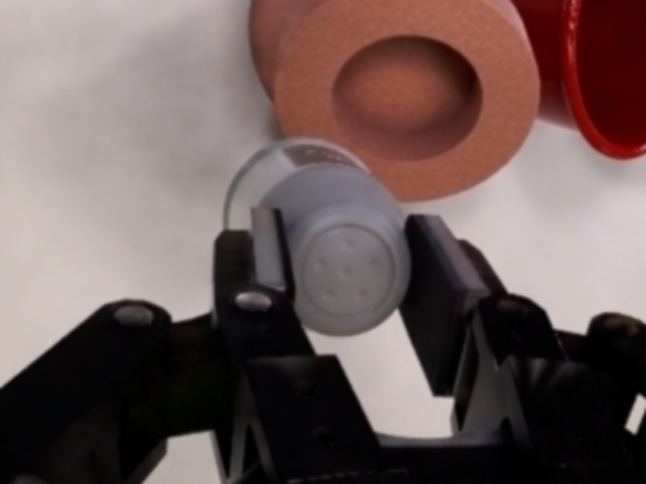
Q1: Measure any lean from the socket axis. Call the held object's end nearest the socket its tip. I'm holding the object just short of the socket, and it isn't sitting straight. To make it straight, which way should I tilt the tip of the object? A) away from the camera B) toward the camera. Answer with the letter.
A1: B
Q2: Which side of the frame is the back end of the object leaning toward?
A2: Right
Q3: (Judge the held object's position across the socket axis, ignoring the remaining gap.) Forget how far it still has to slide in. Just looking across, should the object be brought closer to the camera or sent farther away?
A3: closer
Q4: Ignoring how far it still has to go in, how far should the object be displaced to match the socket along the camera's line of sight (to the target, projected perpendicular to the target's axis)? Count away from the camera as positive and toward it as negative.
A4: -8.6 mm
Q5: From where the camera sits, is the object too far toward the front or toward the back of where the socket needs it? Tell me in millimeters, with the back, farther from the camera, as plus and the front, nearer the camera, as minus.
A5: +8.6 mm
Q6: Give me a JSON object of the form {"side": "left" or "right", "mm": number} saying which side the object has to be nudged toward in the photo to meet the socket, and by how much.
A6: {"side": "right", "mm": 31.3}
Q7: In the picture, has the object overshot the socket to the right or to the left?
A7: It has overshot to the left.
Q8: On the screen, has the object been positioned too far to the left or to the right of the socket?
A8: It has been positioned too far to the left.
